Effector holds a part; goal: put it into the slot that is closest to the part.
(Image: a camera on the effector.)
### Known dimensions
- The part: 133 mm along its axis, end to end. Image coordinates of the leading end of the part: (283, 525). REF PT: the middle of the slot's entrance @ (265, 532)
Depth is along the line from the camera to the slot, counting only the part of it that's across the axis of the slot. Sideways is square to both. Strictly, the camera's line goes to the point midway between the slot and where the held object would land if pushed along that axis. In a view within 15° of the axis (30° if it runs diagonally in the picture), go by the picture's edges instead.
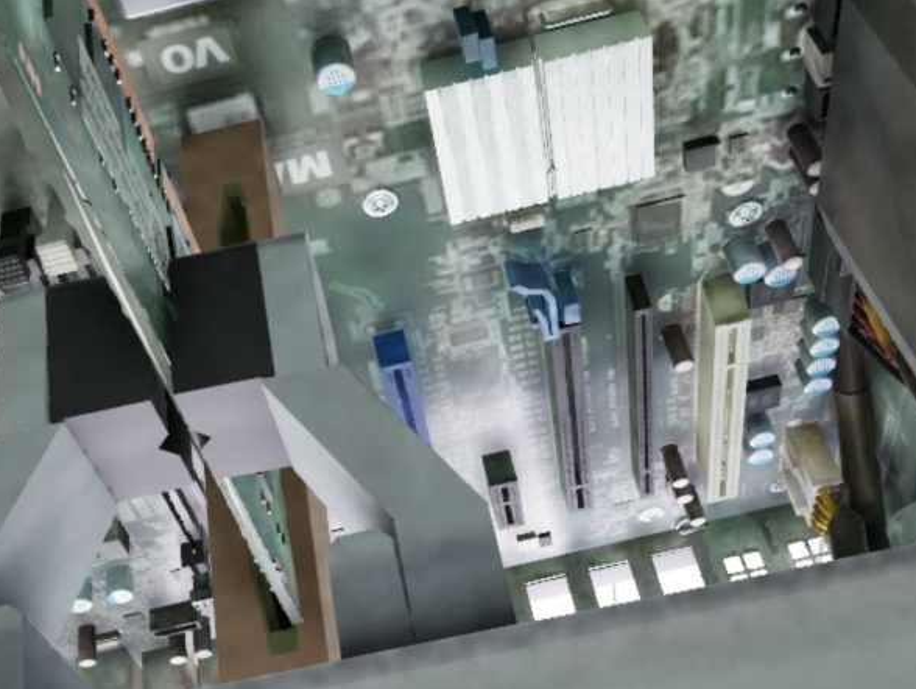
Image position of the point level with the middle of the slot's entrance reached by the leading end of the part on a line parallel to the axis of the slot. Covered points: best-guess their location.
(290, 539)
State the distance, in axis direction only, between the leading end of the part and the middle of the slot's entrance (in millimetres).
4.5 mm
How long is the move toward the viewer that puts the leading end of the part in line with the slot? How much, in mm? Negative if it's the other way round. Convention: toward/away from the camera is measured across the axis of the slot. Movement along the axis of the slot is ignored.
-3.1
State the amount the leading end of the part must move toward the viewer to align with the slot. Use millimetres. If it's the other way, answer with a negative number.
-3.1
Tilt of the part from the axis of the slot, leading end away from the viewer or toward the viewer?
away
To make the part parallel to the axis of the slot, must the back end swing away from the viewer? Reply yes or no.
yes
